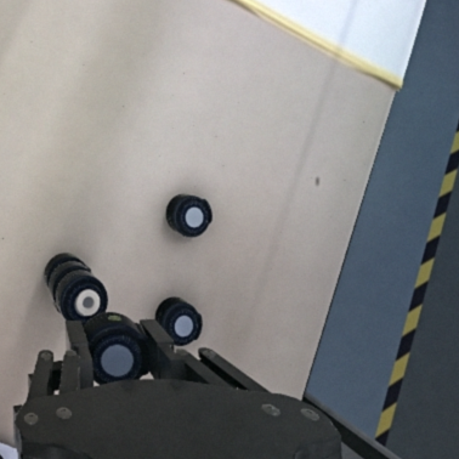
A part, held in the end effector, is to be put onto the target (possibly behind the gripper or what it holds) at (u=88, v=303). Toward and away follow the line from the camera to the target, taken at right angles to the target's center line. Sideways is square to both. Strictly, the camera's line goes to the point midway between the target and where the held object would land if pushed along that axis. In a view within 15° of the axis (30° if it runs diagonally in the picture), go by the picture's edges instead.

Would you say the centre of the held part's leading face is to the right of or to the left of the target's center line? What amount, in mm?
3.3 mm left
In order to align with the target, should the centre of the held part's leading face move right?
Yes
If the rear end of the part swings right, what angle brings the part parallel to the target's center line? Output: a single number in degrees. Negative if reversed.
12
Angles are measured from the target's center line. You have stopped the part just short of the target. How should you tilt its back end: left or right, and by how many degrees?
Right, 12°
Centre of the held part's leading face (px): [112, 342]
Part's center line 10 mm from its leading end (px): [117, 357]
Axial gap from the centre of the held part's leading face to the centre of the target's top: 36.8 mm
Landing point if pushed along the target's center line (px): [83, 305]
